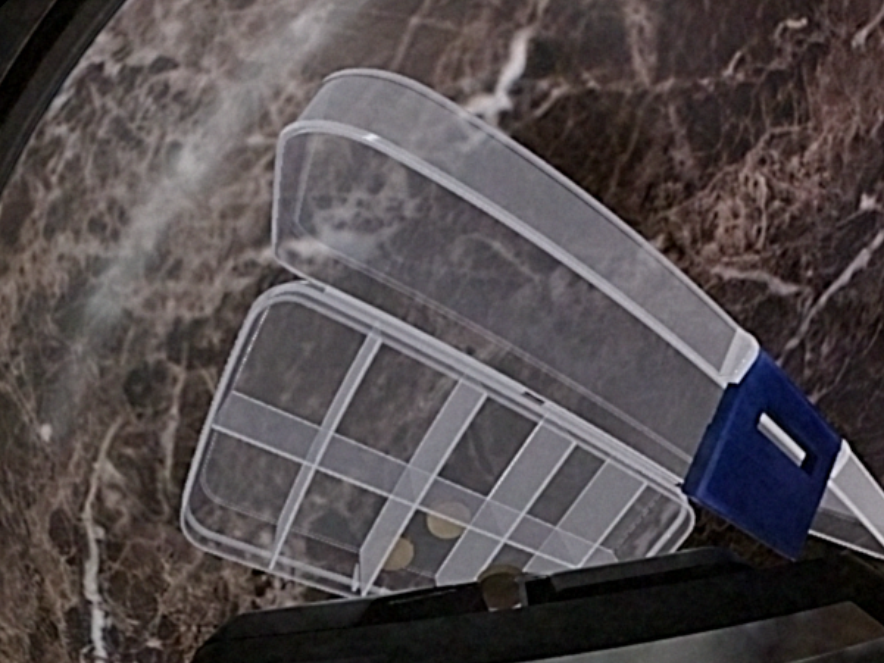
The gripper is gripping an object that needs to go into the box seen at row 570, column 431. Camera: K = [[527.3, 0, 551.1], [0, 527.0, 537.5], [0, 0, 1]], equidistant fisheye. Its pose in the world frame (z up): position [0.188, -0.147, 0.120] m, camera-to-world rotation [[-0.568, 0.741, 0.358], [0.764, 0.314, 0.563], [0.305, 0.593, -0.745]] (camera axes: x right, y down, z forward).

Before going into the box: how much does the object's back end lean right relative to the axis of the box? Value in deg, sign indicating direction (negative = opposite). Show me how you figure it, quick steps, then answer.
Leading end at [500, 578]
10 mm back along its center line: [503, 609]
If it were straight, that would be at [511, 608]
The difference has a component of 7.8 px left
At about 4.54 px/mm, that's 7.8 / 4.54 = 1.7 mm
Its back end leans asin(1.7 / 10) = 10° that way, so its leading end points right
Answer: -10
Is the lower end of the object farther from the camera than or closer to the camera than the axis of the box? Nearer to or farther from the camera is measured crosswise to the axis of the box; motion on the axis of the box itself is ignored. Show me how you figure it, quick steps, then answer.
Leading end at [500, 578], box at [431, 570]
Gap along the axis ≈ 12.2 mm
Pushed straight in, it lands at [489, 546]
Its miss has a component of 7.2 px closer to the camera
Scale that way ≈ 3.04 px/mm
Offset = 7.2 / 3.04 = 2.4 mm
Answer: closer
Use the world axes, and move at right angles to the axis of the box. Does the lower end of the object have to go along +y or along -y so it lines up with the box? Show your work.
Move right ≈ -15.7 mm, along [-0.67, 0.74, 0.00]
Move farther from the camera ≈ 2.3 mm, along [0.74, 0.67, 0.00]
y: -15.7 × 0.74 + 2.3 × 0.67 = -10.1 mm
Answer: -y
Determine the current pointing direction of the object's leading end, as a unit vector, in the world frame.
[-0.12, 0.13, -0.98]
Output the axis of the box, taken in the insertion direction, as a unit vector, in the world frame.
[0.00, 0.00, -1.00]
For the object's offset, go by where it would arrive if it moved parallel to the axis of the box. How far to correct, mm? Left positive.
15.7 mm
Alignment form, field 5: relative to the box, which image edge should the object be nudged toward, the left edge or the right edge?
Left edge
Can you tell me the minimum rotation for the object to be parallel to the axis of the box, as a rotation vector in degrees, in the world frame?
[-7, -7, 0]
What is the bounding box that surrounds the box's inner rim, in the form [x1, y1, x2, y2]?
[364, 508, 502, 621]
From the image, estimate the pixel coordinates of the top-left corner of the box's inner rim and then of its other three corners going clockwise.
[416, 508], [502, 541], [444, 621], [364, 598]
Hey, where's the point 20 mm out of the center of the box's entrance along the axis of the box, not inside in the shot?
[443, 627]
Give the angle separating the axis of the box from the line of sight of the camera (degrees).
41°
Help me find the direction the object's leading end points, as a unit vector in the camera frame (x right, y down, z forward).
[-0.14, -0.63, 0.77]
